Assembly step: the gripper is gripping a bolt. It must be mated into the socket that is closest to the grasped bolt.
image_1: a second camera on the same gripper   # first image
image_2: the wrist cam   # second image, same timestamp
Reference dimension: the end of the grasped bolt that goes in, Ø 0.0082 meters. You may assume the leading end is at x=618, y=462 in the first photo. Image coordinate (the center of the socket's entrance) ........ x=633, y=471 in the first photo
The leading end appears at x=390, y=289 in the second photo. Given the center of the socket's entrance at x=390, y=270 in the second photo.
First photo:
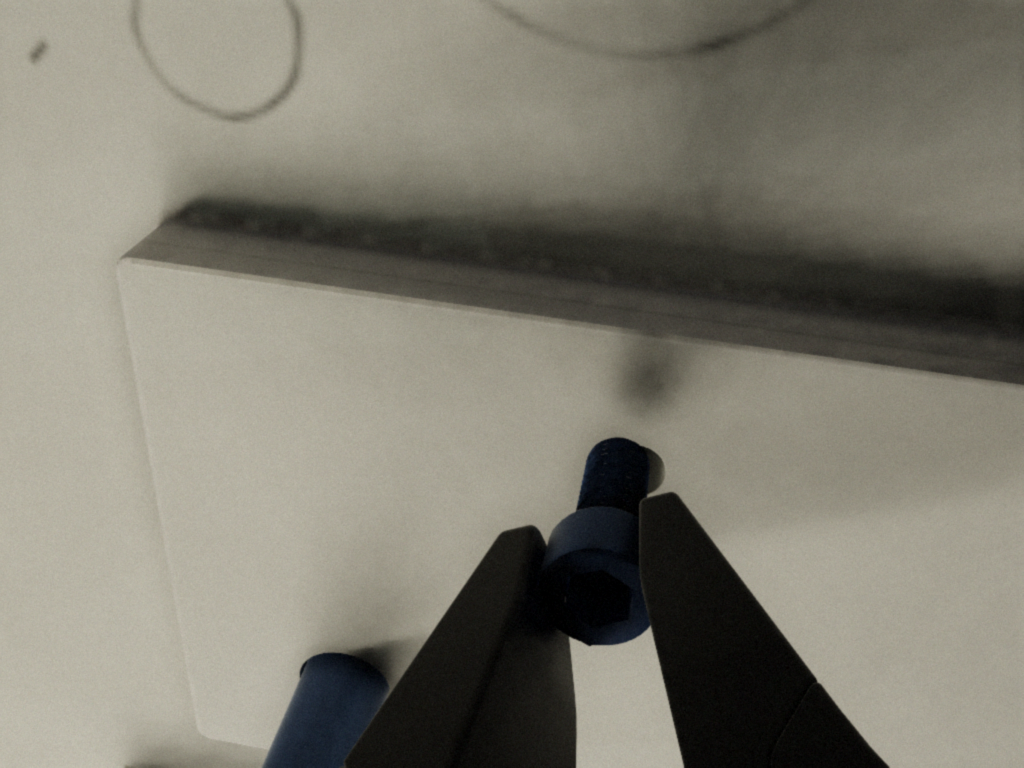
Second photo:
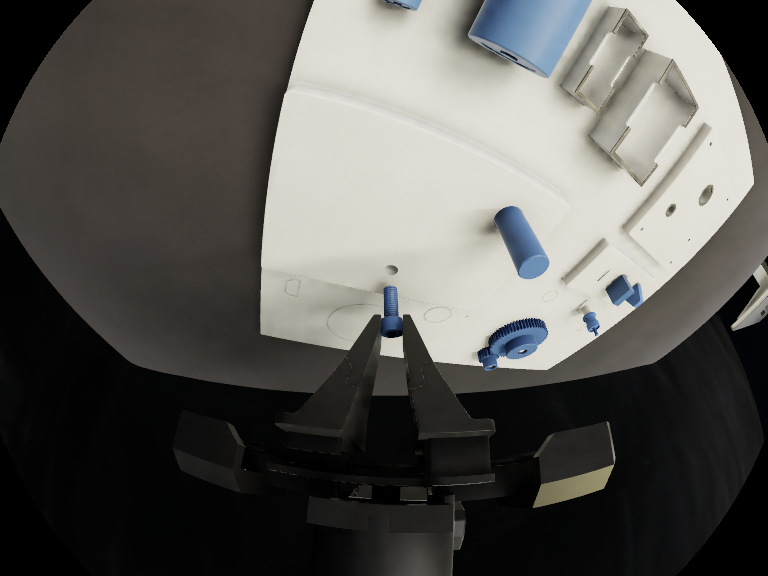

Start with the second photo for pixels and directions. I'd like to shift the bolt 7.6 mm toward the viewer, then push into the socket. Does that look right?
No. Swing the bolt's tail end 7° toward the viewer, pivoting on its leading end. Then make that move, and guide it straight in.
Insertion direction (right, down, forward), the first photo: [0.15, -0.53, 0.83]
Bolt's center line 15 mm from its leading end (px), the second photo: x=391, y=312
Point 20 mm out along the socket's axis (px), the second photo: x=391, y=298
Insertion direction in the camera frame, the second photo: [-0.03, -0.78, 0.63]
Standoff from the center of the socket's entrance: 7.9 mm
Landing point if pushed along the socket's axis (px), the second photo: x=389, y=279
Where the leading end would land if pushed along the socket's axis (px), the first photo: x=621, y=428

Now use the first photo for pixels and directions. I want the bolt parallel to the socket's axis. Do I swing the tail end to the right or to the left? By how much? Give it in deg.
2° right

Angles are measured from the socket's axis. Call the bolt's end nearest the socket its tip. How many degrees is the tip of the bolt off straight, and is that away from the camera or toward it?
7°, away from the camera

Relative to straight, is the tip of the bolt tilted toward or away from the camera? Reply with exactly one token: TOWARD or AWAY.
AWAY

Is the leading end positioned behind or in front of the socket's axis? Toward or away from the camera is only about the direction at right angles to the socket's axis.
In front

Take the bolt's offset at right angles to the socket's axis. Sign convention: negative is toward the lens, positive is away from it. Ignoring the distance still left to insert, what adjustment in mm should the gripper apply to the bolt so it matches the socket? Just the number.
7.3
